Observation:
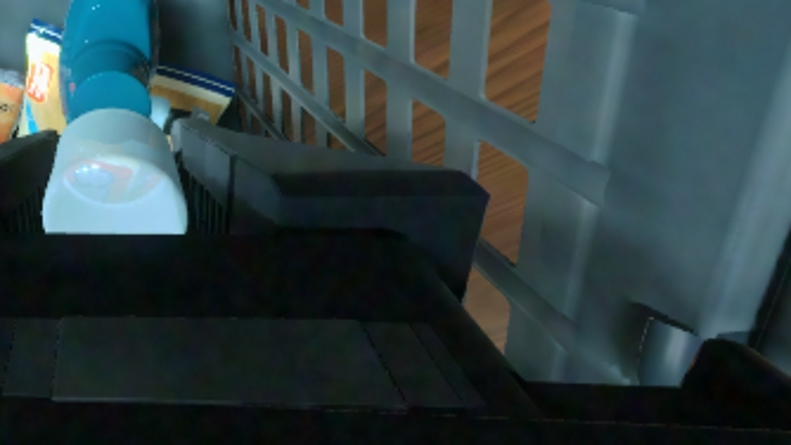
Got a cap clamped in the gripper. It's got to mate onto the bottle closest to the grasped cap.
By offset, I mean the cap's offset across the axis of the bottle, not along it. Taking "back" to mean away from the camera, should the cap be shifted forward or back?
forward
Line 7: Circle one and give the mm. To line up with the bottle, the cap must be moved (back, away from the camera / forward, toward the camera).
Forward, toward the camera, 5.1 mm
